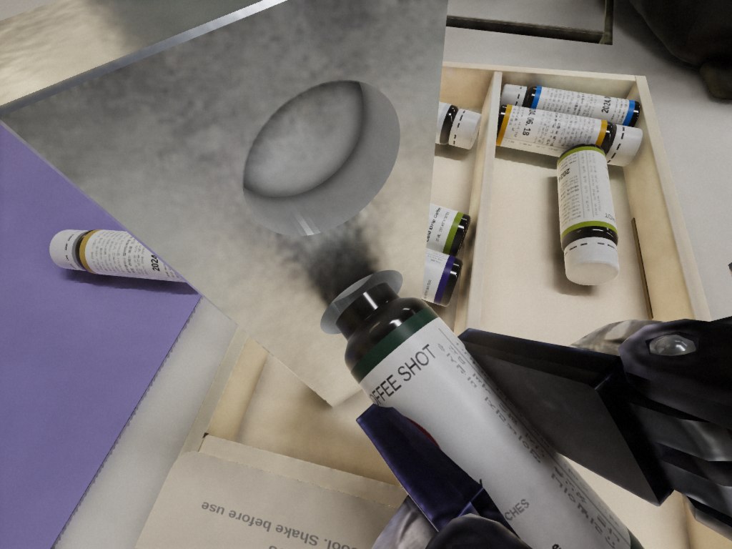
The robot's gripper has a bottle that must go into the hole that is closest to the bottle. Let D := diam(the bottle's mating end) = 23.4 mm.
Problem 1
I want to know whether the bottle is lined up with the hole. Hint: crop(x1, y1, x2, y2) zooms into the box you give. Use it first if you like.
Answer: crop(200, 99, 650, 549)
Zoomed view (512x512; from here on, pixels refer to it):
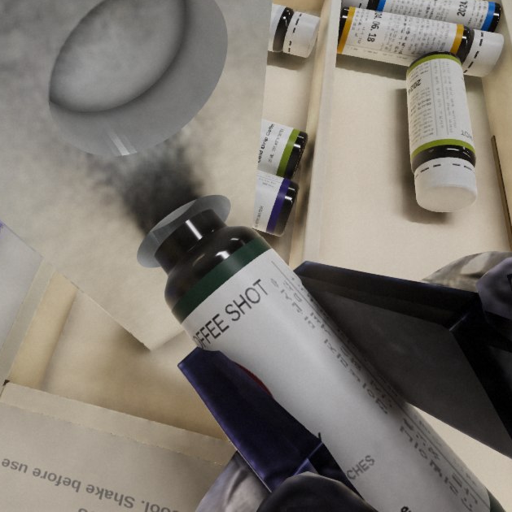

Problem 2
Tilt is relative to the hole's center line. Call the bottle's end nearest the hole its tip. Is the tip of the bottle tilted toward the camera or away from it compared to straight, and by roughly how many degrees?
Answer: Toward the camera, 10°

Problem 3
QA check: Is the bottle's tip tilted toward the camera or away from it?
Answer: The tip is tilted 10° toward the camera.

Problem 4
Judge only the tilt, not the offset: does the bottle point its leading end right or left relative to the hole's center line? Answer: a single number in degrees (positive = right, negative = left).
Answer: -4

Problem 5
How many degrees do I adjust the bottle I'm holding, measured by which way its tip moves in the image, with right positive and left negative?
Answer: 4°

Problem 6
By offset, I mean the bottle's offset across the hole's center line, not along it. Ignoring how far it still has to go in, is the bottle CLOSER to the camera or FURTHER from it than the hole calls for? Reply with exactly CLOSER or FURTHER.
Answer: CLOSER

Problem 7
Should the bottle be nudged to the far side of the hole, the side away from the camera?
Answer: Yes
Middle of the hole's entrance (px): [185, 233]
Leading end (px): [185, 234]
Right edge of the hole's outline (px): [230, 202]
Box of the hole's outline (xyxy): [136, 194, 230, 267]
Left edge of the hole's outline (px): [140, 264]
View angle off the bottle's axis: 76°
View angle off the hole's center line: 66°
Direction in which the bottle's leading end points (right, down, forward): [-0.62, -0.73, 0.30]
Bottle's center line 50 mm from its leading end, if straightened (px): [356, 481]
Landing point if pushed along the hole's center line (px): [180, 228]
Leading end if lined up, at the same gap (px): [189, 239]
